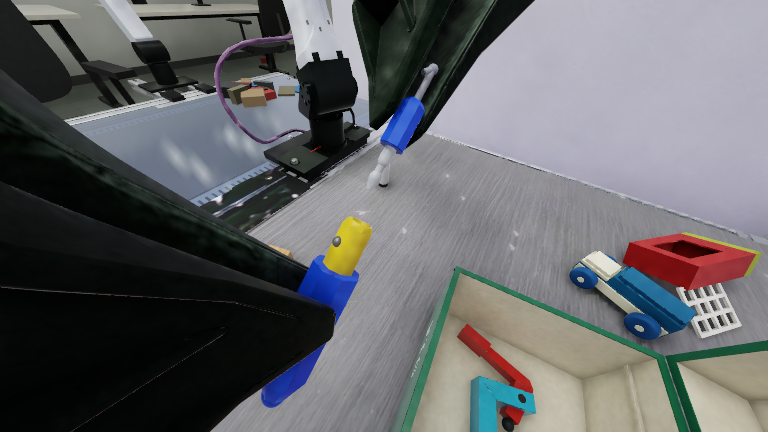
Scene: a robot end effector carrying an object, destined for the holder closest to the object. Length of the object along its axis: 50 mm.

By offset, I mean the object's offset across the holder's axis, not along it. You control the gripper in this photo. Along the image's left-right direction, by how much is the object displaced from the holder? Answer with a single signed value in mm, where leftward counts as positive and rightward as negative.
+2.7 mm
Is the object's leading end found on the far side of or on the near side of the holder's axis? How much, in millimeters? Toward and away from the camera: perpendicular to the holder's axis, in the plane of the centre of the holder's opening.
Hard to tell from this view: somewhere between 7.0 mm to the near side and 8.0 mm to the far side. A closer look or another angle would help.
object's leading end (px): (368, 190)
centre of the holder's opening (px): (360, 222)
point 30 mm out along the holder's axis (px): (399, 146)
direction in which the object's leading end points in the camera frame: [-0.47, 0.88, 0.02]
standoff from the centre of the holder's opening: 11.4 mm
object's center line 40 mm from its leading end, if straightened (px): (420, 88)
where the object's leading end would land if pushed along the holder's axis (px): (353, 218)
